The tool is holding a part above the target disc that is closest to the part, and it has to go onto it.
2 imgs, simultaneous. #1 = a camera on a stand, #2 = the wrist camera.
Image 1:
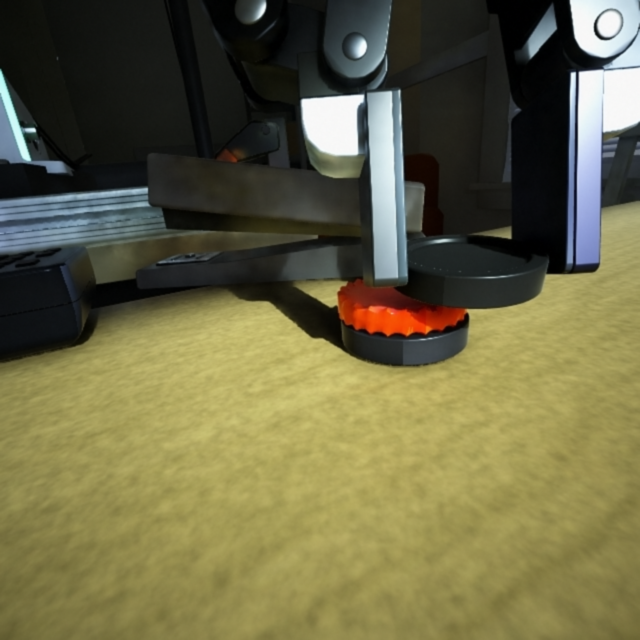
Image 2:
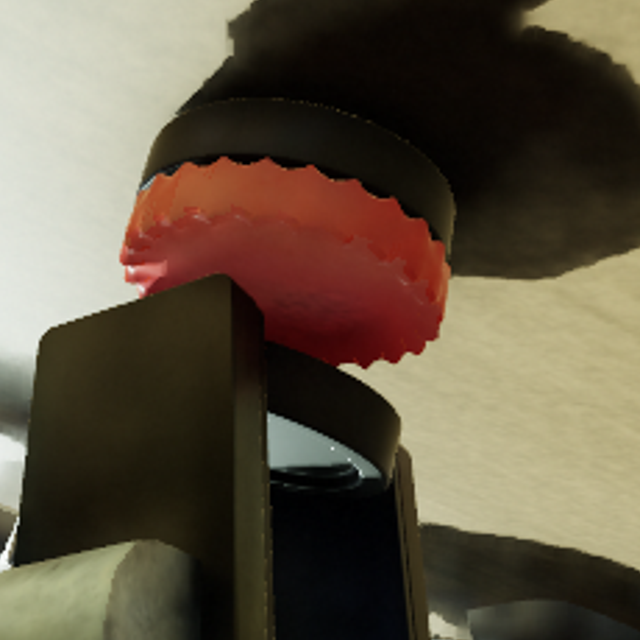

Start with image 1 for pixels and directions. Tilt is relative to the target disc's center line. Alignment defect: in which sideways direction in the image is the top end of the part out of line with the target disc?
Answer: Right
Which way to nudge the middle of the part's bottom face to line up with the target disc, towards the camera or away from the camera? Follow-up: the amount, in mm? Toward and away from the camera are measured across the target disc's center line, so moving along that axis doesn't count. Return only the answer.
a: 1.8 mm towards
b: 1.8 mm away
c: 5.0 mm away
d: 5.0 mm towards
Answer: c
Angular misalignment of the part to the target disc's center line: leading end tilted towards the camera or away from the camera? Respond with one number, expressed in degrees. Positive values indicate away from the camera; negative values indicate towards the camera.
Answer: 4
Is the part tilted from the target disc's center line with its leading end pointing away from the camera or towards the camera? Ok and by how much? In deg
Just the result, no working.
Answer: away, 4 deg
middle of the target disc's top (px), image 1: (400, 287)
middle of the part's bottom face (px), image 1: (461, 280)
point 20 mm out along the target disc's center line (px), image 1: (399, 205)
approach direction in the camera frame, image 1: [0.09, 0.93, 0.36]
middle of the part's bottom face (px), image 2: (255, 386)
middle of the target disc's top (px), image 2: (276, 302)
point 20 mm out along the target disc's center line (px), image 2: (230, 505)
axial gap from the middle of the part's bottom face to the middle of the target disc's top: 3.3 mm
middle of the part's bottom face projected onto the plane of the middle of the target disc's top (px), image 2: (262, 357)
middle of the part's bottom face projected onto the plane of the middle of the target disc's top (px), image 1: (460, 294)
